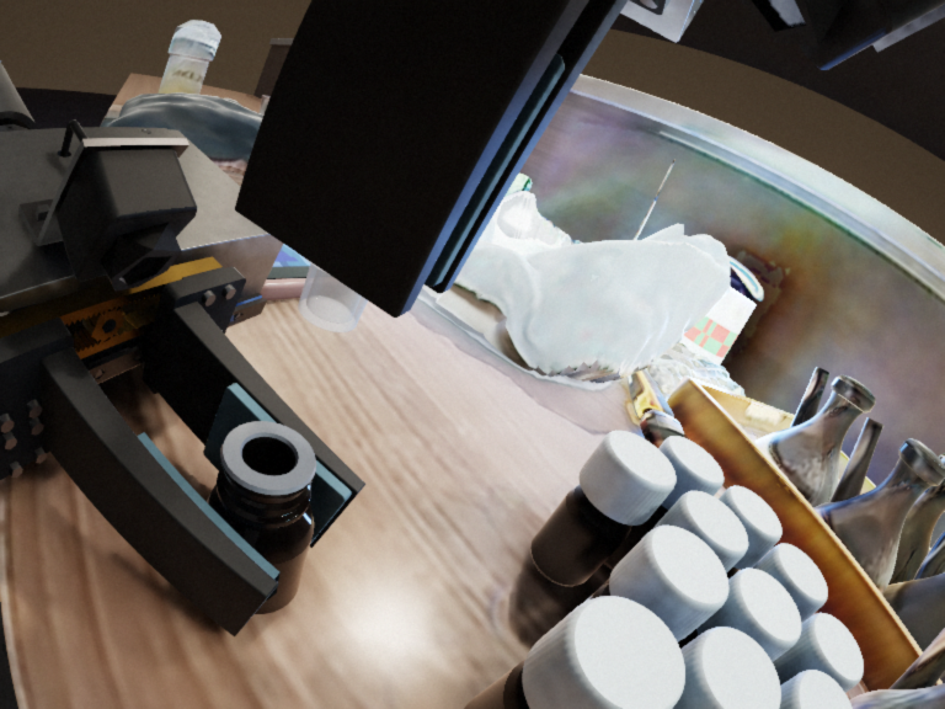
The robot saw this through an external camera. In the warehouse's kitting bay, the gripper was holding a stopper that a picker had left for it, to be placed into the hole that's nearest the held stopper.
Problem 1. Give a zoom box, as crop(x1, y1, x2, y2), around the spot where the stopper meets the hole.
crop(180, 270, 470, 560)
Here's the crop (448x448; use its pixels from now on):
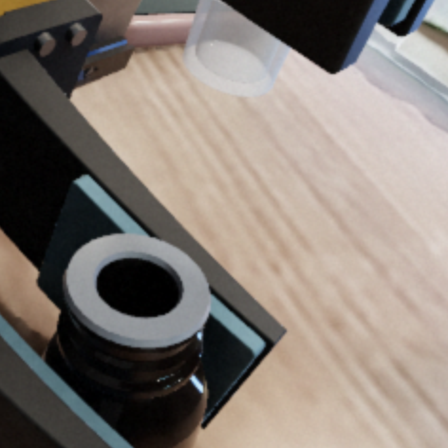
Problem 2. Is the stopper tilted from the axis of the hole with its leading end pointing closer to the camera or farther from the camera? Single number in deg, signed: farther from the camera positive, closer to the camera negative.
2
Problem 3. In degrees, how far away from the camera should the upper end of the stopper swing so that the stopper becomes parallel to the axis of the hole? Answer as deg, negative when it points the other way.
2
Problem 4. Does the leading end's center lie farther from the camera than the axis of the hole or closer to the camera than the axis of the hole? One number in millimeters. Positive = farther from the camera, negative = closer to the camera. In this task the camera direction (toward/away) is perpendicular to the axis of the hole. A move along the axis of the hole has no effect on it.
2.0
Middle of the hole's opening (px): (138, 283)
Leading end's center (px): (227, 69)
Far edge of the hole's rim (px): (145, 254)
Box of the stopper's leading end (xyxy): [182, 43, 273, 98]
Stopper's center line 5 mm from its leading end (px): (243, 28)
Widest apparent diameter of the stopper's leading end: 96 px
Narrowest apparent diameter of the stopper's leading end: 46 px
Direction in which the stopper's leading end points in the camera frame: [-0.46, 0.79, 0.41]
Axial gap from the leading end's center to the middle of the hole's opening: 30.6 mm
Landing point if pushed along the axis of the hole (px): (173, 280)
